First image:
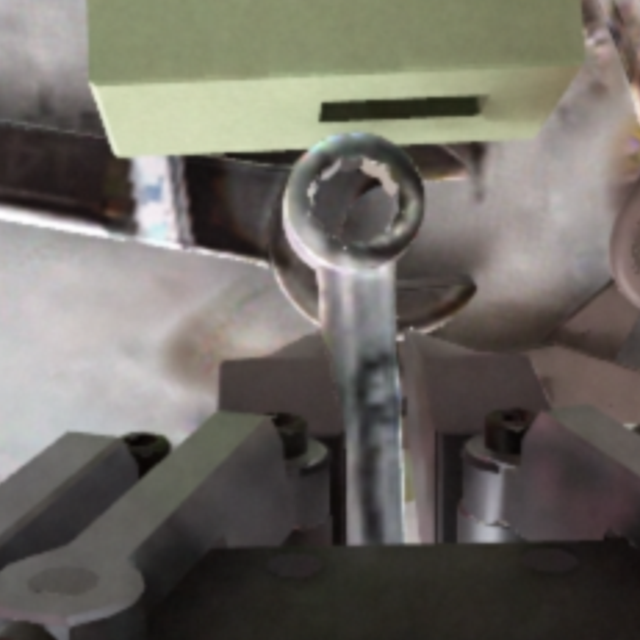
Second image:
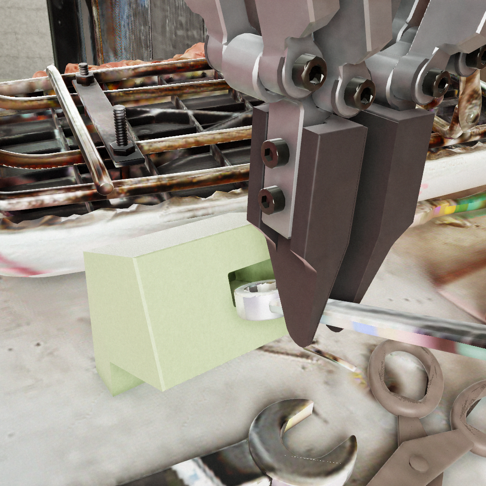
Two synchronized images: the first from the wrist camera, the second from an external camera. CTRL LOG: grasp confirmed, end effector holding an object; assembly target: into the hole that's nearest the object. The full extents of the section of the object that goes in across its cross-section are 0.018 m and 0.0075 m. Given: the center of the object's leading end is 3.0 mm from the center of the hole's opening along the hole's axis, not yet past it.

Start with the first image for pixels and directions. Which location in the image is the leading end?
[350, 137]
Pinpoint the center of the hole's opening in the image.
[402, 109]
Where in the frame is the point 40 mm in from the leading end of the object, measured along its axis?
[369, 448]
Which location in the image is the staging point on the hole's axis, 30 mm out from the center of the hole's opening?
[418, 339]
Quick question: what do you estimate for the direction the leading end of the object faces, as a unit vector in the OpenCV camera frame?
[-0.05, -0.97, 0.24]
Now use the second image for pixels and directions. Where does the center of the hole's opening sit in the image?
[258, 280]
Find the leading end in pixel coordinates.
[248, 295]
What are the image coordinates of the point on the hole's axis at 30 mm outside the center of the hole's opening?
[325, 290]
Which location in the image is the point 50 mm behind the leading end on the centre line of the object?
[378, 319]
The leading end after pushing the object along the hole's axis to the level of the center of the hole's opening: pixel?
[242, 294]
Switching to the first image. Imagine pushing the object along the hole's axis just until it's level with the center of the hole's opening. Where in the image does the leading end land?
[349, 115]
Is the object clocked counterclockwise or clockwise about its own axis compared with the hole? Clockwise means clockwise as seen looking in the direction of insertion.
clockwise
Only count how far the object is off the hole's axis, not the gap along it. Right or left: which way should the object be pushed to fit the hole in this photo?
It should be pushed to the right.
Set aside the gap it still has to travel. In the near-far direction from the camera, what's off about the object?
It's too far from the camera.
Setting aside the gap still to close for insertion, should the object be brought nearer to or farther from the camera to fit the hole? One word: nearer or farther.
nearer
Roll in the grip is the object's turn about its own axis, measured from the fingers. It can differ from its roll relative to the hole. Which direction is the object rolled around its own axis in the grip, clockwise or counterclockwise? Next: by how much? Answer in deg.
clockwise, 3 degrees
